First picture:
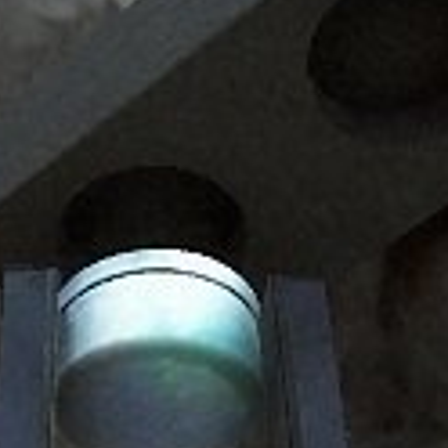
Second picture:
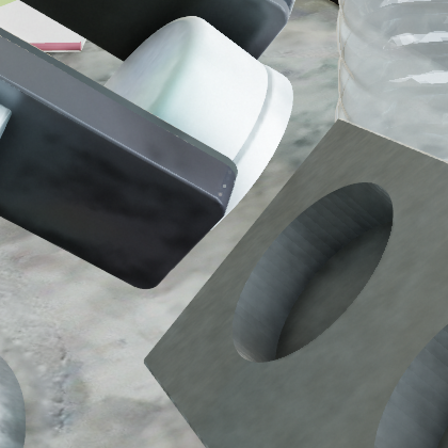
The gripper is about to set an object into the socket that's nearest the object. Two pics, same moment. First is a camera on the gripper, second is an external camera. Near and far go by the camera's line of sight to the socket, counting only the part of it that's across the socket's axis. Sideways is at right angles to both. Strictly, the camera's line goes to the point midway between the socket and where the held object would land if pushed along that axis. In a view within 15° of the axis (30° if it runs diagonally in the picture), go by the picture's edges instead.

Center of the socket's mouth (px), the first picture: x=152, y=243
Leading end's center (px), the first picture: x=155, y=327
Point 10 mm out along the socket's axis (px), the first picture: x=154, y=287
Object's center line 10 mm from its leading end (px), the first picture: x=158, y=383
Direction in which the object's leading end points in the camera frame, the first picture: [-0.06, -0.51, 0.86]
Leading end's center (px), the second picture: x=212, y=166
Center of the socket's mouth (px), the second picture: x=308, y=270
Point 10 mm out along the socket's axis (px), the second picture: x=257, y=228
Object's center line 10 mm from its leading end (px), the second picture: x=155, y=120
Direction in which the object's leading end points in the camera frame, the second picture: [0.76, 0.53, 0.38]
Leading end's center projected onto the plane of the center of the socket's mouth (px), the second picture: x=325, y=260
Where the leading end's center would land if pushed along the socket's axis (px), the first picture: x=150, y=227
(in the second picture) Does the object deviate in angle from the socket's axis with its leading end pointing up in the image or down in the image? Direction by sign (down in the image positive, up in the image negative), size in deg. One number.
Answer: -1
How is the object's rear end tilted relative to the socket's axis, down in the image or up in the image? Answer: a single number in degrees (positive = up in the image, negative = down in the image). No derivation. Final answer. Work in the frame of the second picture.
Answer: -1
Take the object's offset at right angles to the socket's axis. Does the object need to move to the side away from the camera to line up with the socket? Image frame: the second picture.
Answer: Yes
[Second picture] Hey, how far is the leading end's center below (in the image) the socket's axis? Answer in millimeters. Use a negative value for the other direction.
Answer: -2.6
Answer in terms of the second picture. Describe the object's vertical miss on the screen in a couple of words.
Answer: Too far up
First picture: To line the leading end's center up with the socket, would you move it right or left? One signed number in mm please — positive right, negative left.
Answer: 0.1
